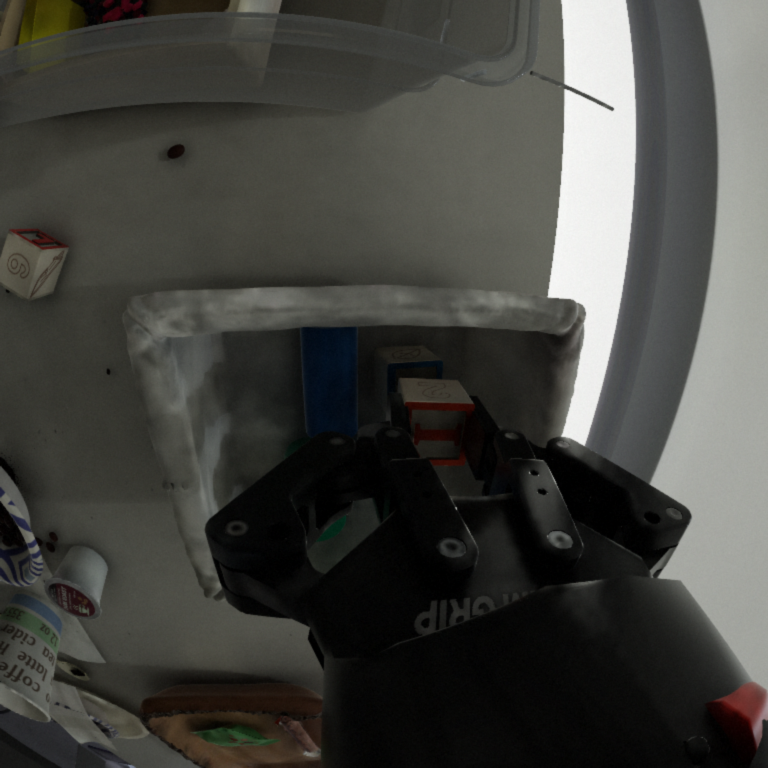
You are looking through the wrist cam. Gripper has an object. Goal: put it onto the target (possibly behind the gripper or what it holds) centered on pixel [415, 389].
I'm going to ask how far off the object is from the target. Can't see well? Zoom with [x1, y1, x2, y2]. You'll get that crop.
[350, 310, 500, 460]
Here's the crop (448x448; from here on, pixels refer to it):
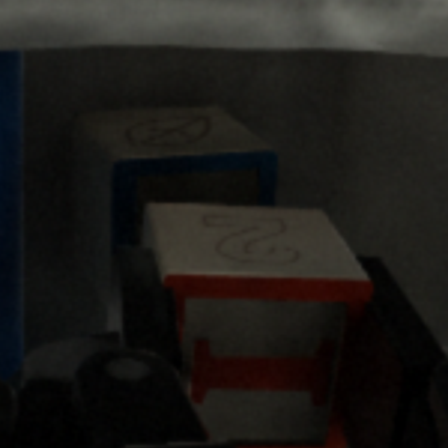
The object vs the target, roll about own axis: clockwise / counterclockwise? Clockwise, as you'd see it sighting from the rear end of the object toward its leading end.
clockwise
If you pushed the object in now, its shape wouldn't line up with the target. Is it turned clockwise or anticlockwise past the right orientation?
It's turned clockwise past it.
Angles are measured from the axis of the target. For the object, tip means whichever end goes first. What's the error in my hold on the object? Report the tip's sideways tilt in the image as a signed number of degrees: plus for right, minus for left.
11.8°
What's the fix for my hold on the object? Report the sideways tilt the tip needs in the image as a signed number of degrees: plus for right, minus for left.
-11.8°
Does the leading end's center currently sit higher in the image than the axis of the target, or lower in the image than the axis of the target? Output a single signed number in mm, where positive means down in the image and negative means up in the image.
+4
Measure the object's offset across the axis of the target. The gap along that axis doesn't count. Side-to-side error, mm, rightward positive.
1 mm
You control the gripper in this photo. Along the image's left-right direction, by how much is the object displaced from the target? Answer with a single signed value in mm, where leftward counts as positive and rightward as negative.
-1 mm
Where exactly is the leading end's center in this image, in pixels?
x=226, y=291
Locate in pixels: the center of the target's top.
x=195, y=236
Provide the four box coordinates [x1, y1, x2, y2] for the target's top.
[110, 148, 279, 322]
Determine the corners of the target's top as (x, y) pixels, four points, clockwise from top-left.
x=111, y=160, x=279, y=148, x=269, y=304, x=110, y=322
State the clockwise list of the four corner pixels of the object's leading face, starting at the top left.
x=144, y=201, x=324, y=209, x=302, y=373, x=131, y=369
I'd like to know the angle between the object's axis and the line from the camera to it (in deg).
25.4
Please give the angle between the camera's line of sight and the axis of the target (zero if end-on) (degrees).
29.0
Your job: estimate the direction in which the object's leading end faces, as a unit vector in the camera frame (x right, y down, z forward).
[-0.04, -0.35, 0.94]
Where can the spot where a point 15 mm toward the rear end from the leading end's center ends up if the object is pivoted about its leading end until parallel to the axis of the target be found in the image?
x=260, y=331
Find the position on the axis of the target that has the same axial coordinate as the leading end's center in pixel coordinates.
x=222, y=268
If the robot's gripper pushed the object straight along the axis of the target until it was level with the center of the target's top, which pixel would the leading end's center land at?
x=199, y=258
